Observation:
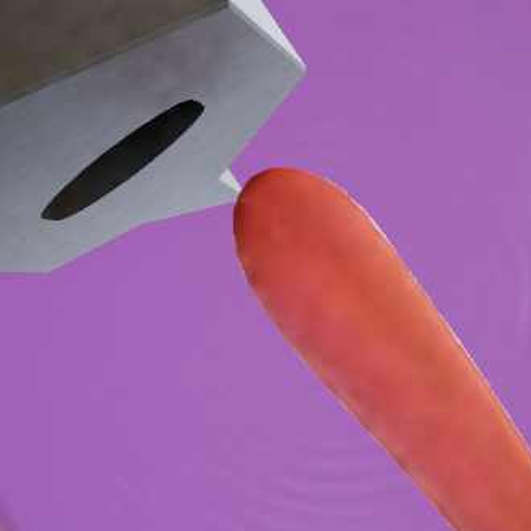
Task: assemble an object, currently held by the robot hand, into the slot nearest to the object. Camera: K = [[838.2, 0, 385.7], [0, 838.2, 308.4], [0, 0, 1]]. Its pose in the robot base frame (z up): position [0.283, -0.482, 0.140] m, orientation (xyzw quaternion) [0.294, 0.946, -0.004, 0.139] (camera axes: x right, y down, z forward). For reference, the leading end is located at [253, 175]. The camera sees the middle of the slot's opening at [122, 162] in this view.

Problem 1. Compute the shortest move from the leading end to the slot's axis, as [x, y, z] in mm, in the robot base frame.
[10.4, 0.0, 9.3]
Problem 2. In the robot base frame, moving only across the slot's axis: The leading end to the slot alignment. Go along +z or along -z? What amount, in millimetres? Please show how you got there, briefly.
Move right ≈ -13.0 mm, along [-0.93, 0.00, -0.36]
Move farther from the camera ≈ -4.9 mm, along [0.36, 0.00, -0.93]
z: -13.0 × -0.36 + -4.9 × -0.93 = 9.2 mm
So: 9.2 mm +z
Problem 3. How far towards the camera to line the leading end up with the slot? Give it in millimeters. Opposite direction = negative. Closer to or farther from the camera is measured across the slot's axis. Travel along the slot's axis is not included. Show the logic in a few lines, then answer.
Leading end at [253, 175], slot at [122, 162]
Gap along the axis ≈ 8.7 mm
Pushed straight in, it lands at [218, 121]
Its miss has a component of 15.1 px farther from the camera
Scale that way ≈ 3.07 px/mm
Offset = 15.1 / 3.07 = 4.9 mm
So: 4.9
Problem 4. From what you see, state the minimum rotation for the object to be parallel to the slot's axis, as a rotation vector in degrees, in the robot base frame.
[6, 0, 1]
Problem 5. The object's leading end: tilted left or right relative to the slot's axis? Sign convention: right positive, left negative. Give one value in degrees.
-2
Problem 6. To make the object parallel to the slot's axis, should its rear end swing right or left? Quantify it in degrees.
2 degrees left
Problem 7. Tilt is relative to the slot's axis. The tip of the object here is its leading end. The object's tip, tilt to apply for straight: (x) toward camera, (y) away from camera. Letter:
y
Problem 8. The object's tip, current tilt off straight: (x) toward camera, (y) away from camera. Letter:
x
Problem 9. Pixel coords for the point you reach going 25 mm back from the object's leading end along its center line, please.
[362, 331]
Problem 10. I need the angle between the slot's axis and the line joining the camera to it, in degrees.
67
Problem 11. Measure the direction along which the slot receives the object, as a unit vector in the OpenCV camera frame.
[-0.55, -0.83, 0.09]
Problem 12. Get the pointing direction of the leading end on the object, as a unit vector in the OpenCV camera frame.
[-0.57, -0.82, -0.01]
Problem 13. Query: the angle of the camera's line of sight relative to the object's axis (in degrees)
78
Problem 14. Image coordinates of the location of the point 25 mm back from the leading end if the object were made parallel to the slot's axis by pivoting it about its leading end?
[359, 333]
